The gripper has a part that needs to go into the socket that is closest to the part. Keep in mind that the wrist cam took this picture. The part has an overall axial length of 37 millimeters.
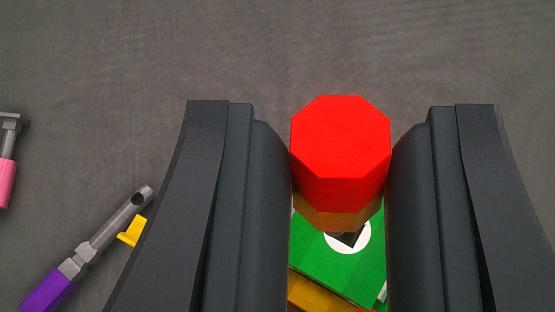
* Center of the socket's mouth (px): [347, 230]
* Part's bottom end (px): [333, 230]
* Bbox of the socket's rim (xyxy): [330, 213, 363, 246]
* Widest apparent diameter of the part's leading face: 22 px
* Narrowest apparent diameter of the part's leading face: 20 px
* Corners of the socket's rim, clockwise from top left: [342, 213], [363, 225], [352, 246], [330, 234]
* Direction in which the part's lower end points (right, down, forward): [0.05, 0.52, 0.85]
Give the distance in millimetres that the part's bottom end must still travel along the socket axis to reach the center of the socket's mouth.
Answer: Hard to tell from nearly end-on: probably 29 to 47 mm. A side view would help.
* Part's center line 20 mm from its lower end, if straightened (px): [335, 216]
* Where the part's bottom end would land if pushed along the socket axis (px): [331, 247]
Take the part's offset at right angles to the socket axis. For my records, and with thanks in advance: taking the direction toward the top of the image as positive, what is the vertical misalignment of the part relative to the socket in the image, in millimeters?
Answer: -4.6 mm
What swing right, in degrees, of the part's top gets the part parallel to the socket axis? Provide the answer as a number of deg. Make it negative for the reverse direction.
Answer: -1
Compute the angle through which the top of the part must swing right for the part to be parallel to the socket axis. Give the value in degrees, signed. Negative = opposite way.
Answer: -1
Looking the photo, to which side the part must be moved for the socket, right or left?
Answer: Right
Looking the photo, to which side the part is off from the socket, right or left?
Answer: Left
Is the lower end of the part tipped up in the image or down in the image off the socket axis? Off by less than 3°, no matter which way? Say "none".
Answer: Down
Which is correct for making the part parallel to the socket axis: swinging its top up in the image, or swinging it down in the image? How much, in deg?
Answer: 17° down
